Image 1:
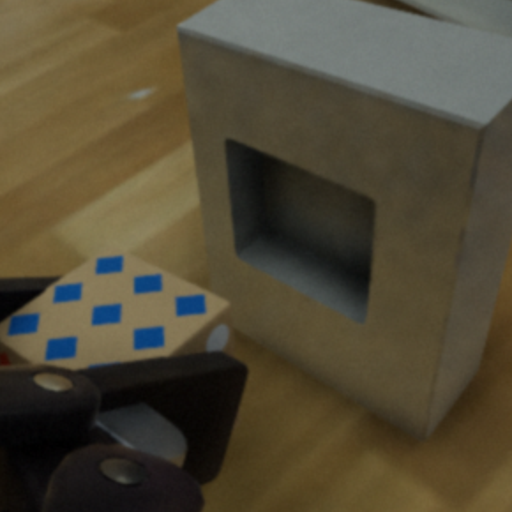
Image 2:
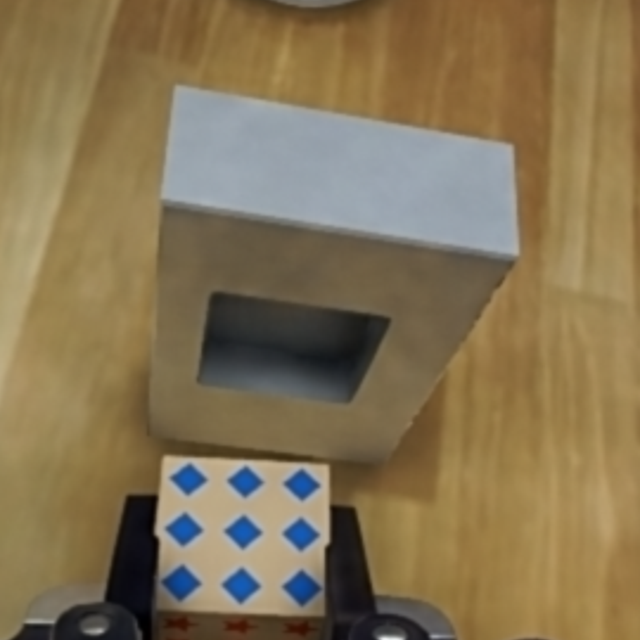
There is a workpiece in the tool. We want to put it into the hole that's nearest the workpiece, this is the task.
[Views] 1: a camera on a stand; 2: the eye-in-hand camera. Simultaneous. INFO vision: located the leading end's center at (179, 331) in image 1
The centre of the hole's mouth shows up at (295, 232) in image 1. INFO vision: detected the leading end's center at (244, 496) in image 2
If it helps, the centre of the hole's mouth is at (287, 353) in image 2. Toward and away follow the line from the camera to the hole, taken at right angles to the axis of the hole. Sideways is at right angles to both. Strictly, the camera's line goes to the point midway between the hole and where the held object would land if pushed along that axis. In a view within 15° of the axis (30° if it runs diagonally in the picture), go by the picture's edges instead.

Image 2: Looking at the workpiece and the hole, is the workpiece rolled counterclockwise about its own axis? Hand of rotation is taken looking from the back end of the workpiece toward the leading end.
yes

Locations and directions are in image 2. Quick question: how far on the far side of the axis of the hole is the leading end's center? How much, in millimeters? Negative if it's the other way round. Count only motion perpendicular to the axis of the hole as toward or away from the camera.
6.2

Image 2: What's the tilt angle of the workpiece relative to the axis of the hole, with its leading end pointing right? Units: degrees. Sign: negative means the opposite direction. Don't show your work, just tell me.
-0.3

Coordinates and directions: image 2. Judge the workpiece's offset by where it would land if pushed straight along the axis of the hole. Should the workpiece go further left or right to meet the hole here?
right

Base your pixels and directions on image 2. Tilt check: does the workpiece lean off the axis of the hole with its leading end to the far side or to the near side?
far side
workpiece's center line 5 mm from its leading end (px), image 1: (161, 345)
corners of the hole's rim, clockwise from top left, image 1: (223, 135), (376, 199), (366, 327), (235, 257)
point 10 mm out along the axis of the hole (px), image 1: (264, 261)
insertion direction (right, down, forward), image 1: [0.68, -0.56, 0.48]
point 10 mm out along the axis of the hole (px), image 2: (285, 397)
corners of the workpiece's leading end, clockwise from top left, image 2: (163, 448), (330, 461), (312, 537), (169, 526)
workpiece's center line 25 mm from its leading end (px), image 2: (235, 617)
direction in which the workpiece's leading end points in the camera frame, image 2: [0.04, -0.89, 0.46]
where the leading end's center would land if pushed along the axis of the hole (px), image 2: (253, 367)
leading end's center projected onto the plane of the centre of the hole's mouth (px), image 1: (273, 245)
